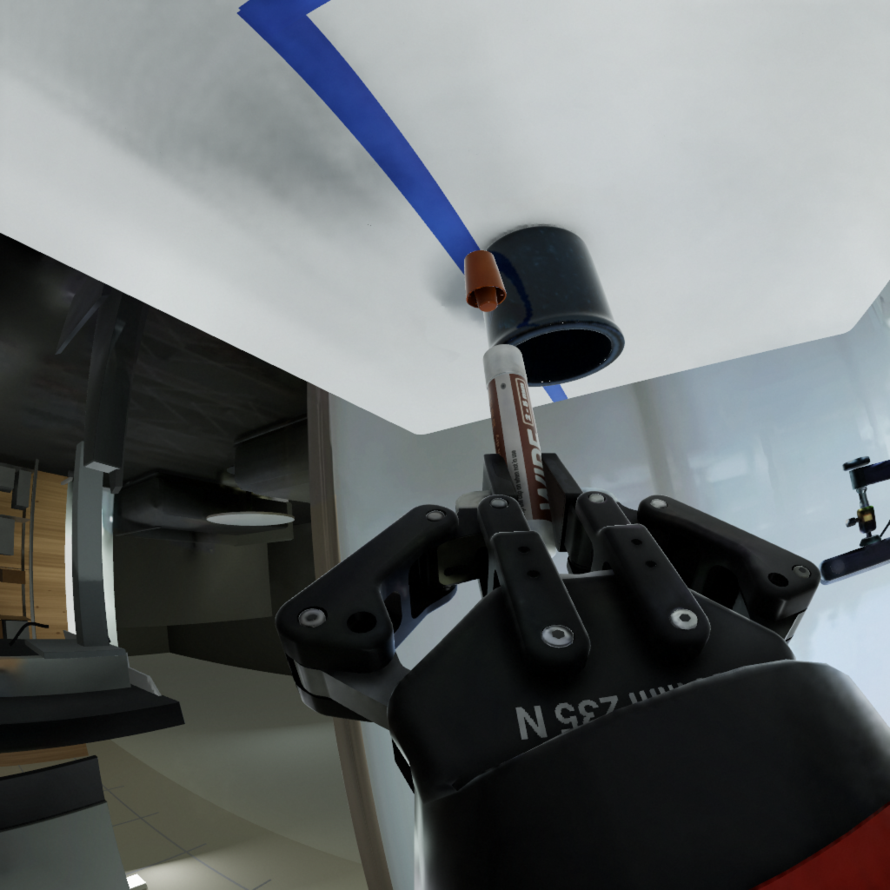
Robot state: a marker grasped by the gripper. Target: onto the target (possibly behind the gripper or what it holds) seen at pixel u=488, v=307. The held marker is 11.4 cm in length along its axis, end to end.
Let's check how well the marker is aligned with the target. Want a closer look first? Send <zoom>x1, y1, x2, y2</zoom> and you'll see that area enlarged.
<zoom>370, 240, 560, 430</zoom>
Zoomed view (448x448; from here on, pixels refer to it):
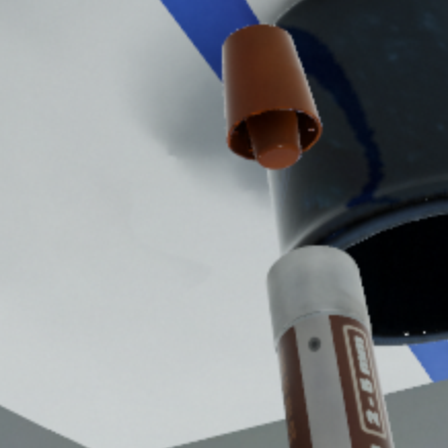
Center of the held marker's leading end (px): (312, 277)
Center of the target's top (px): (279, 159)
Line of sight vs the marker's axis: 48°
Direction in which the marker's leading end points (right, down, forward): [-0.05, -0.85, 0.53]
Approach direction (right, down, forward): [-0.11, -0.96, 0.28]

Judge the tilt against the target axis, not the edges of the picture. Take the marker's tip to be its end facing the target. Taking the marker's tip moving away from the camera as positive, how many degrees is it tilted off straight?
16°

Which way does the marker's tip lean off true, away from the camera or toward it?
Away

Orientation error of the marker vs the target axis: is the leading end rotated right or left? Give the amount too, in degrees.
0°

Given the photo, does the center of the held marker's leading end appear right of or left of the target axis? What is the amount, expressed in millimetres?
2.1 mm right

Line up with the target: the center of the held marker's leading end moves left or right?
Left

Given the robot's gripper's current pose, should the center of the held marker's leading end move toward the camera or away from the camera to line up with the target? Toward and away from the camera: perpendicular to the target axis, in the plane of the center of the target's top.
Toward
